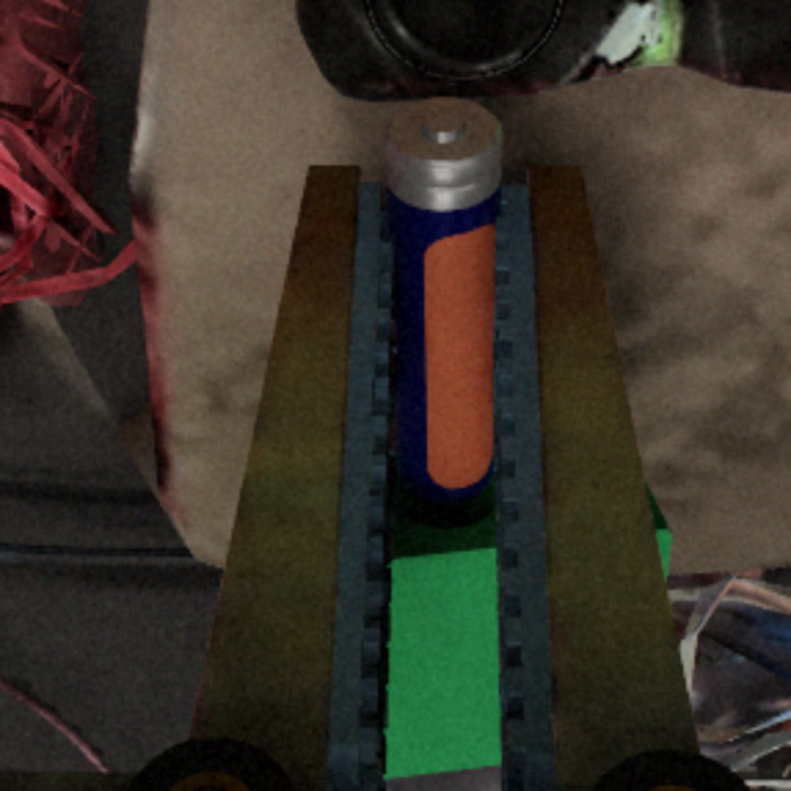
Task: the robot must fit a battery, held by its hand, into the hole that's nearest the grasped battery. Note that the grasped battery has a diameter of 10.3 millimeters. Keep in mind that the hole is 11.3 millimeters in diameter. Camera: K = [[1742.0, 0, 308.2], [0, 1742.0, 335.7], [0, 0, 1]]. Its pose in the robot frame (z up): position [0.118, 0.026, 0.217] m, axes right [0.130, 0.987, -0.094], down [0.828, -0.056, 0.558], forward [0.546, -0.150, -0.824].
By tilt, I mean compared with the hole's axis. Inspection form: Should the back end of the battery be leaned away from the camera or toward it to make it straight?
The back end should be leaned 9° away from the camera.
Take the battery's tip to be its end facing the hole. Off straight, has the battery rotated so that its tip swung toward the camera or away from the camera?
Away from the camera
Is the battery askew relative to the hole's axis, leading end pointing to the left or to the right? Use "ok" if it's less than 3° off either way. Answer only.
ok
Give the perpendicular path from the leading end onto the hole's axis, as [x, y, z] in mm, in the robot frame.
[0.0, -0.1, 2.0]
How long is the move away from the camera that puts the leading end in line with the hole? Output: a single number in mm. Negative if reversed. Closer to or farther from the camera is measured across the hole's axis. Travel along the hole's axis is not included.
-2.0
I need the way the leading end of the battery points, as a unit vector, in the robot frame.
[0.98, -0.08, -0.16]
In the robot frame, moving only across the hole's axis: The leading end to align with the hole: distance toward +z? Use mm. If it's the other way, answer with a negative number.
2.0
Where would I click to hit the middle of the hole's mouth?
(444, 493)
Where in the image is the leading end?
(445, 468)
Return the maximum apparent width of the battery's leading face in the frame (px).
100 px
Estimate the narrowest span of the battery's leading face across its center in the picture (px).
73 px
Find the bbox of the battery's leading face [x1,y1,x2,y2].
[396, 432, 495, 505]
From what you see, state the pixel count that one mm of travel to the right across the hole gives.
9.7
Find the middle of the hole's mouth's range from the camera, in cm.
18.1 cm
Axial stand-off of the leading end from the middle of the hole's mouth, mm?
1.7 mm
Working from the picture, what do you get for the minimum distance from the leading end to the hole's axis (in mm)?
2.0 mm
